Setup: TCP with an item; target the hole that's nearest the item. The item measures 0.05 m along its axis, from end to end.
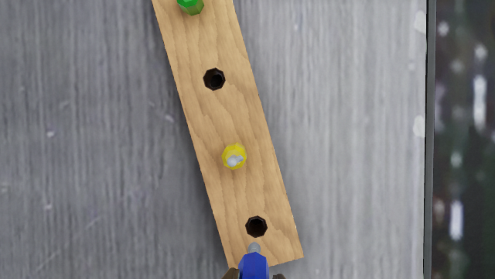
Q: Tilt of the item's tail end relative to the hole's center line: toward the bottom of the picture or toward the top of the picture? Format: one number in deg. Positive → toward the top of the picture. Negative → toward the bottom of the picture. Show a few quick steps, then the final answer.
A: Leading end at (254, 243)
20 mm back along its center line: (253, 269)
If it were straight, that would be at (254, 261)
The difference has a component of 9.0 px toward the bottom of the picture
At about 3.17 px/mm, that's 9.0 / 3.17 = 2.8 mm
Its tail end leans asin(2.8 / 20) = 8° that way, so its leading end points toward the top of the picture
Answer: -8
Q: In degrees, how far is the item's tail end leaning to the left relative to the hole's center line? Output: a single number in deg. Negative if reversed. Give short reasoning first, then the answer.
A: Leading end at (254, 243)
20 mm back along its center line: (253, 269)
If it were straight, that would be at (254, 261)
The difference has a component of 0.9 px to the left
At about 3.22 px/mm, that's 0.9 / 3.22 = 0.3 mm
Its tail end leans asin(0.3 / 20) = 1° that way, so its leading end points to the right
Answer: 1
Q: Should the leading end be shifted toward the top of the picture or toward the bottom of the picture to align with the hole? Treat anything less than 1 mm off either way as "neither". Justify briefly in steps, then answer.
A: Leading end at (254, 243), hole at (256, 226)
Gap along the axis ≈ 33.1 mm
Pushed straight in, it lands at (254, 221)
Its miss has a component of 4.9 px toward the top of the picture
Scale that way ≈ 2.36 px/mm
Offset = 4.9 / 2.36 = 2.1 mm
Answer: down
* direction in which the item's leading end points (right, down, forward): [0.03, -0.20, 0.98]
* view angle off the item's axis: 24°
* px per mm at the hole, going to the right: 2.4
